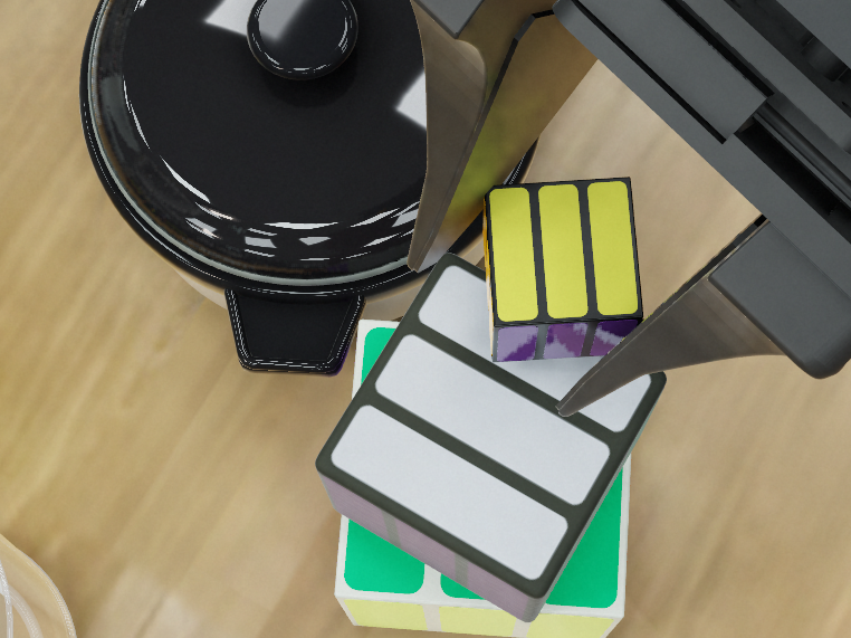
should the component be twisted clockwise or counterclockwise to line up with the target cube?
clockwise

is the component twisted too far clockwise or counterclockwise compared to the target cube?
counterclockwise

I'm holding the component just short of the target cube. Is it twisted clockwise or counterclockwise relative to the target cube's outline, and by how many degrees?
Counterclockwise, 34 degrees.

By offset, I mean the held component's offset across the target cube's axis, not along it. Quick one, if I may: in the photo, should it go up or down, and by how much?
Down, 25 mm

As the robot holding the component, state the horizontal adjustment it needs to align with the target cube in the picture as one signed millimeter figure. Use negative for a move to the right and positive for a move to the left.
+13 mm

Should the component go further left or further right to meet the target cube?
left

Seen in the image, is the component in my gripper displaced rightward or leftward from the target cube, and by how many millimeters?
Rightward, 13 mm
